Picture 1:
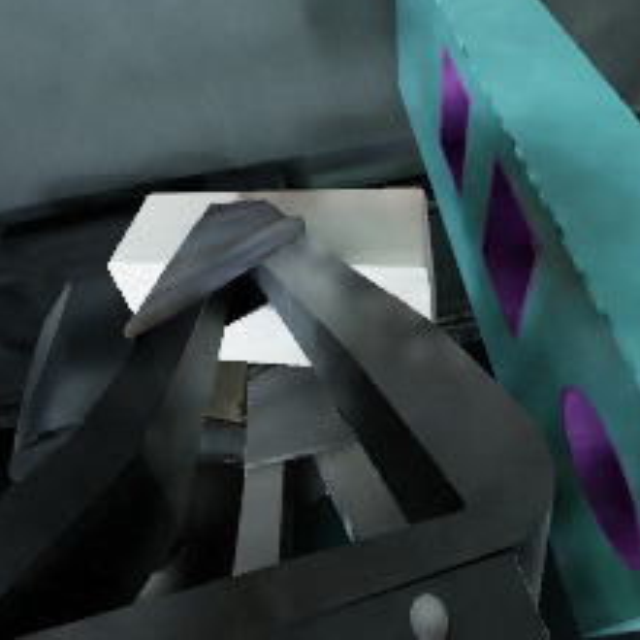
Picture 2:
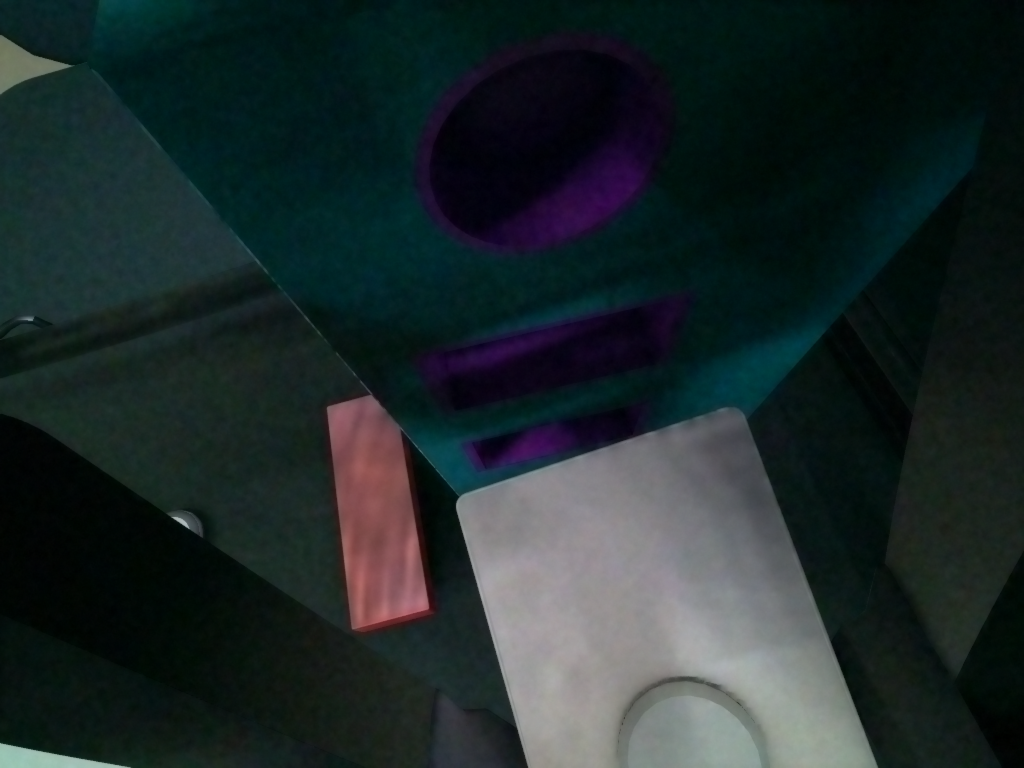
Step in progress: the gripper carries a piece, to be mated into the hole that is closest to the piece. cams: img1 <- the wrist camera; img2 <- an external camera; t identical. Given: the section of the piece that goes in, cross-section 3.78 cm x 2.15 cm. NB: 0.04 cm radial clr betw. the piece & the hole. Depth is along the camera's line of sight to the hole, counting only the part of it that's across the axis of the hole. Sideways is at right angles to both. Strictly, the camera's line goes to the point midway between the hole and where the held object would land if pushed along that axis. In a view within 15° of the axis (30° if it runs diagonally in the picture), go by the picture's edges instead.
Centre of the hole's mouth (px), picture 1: [505, 250]
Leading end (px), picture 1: [434, 283]
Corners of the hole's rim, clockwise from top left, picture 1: [496, 158], [538, 247], [513, 336], [481, 252]
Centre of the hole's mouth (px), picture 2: [554, 360]
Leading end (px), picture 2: [595, 449]
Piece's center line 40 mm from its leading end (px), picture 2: [688, 747]
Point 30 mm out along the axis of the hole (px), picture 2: [605, 543]
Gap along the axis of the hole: 1.75 cm
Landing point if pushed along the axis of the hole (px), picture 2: [565, 346]
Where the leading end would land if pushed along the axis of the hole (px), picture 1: [511, 271]
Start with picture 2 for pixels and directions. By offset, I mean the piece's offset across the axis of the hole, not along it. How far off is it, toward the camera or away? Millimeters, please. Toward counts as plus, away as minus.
+4.1 mm
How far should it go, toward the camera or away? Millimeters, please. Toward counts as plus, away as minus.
-4.1 mm
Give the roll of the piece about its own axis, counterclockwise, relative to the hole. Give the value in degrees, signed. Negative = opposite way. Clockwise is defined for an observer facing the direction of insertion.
8
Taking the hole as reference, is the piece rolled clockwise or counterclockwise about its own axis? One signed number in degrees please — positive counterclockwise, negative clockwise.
8
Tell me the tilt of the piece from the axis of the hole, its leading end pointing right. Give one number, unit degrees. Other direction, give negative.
-1
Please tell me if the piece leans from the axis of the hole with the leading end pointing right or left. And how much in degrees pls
Left, 1 deg
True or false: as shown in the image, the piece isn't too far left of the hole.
True
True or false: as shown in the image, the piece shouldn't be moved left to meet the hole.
False
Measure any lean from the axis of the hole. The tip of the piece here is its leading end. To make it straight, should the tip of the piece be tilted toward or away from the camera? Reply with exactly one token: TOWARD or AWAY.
AWAY
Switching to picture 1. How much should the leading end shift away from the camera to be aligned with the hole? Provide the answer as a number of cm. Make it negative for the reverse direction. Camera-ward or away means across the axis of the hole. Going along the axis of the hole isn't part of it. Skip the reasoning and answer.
0.04
